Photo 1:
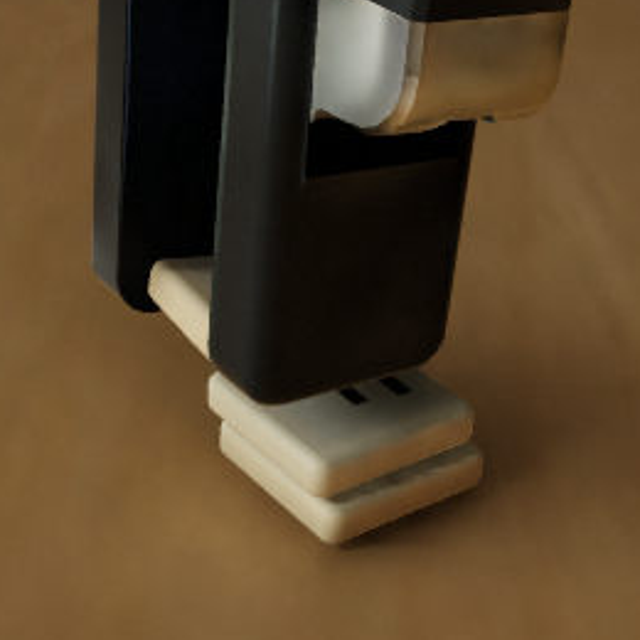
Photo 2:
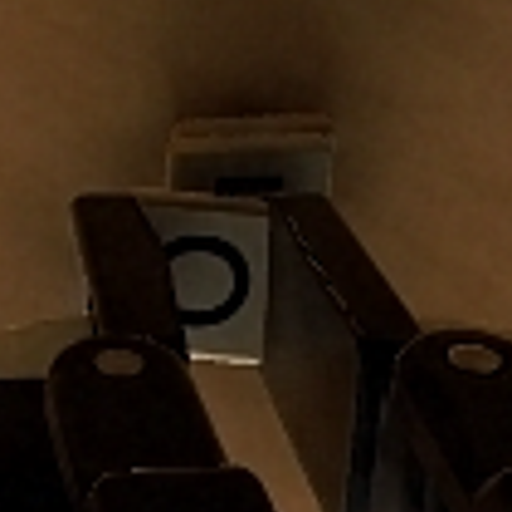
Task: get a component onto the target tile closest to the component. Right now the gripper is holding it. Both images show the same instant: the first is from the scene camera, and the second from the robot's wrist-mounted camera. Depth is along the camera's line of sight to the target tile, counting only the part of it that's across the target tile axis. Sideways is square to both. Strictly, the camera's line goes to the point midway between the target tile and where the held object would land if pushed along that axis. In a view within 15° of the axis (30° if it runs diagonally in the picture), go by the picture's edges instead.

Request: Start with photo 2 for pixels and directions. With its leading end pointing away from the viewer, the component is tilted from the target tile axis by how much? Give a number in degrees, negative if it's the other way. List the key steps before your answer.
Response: Leading end at (191, 269)
10 mm back along its center line: (208, 300)
If it were straight, that would be at (210, 314)
The difference has a component of 12.8 px toward the viewer
At about 7.92 px/mm, that's 12.8 / 7.92 = 1.6 mm
Its rear end leans asin(1.6 / 10) = 9° that way, so its leading end points away from the viewer
Answer: 9

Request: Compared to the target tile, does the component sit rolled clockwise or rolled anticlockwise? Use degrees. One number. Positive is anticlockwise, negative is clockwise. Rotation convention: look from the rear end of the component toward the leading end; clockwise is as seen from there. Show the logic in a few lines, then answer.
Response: Across its leading end, its midline runs from (110, 261) to (271, 278)
Matched to the target tile, that would run from (109, 272) to (273, 267)
So it's rolled about 9° clockwise
Answer: -9

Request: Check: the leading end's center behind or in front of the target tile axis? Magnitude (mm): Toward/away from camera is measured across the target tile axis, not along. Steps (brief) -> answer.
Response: Photo 2: leading end at (191, 269), target tile at (248, 220)
Photo 1: leading end at (266, 324), target tile at (342, 389)
Let g be the gap along the axis, d the offset away from photo 2's camera, and s the offset to the right in photo 2
s ≈ -8.4 mm
In photo 2 it looks 2.0 mm out along the axis: 0.51 g + 0.86 d + 0.04 s = 2.0
In photo 1 it looks 5.6 mm out along the axis: 0.84 g - 0.48 d - 0.24 s = 5.6
Solving: g = 4.3 mm, d = 0.1 mm
Answer: behind, 0.1 mm

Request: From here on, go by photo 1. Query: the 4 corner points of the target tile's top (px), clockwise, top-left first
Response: (201, 370), (363, 321), (482, 407), (318, 469)

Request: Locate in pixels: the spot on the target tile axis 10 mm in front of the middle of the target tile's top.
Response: (349, 297)

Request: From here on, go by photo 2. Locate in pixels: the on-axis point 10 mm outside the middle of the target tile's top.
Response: (271, 261)

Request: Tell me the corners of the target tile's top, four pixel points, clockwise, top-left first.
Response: (171, 150), (336, 142), (323, 288), (165, 295)

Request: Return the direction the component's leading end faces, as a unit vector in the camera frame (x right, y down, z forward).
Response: [0.02, -0.26, 0.97]

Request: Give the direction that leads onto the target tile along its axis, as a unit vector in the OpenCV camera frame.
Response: [-0.02, -0.41, 0.91]

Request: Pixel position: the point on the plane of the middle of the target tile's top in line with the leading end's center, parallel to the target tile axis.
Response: (183, 252)

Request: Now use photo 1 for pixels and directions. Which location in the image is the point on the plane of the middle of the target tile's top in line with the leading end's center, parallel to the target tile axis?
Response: (264, 363)

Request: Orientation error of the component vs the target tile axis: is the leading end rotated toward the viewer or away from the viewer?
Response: toward

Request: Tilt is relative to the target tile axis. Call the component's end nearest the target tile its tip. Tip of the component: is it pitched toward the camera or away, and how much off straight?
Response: Toward, 7°
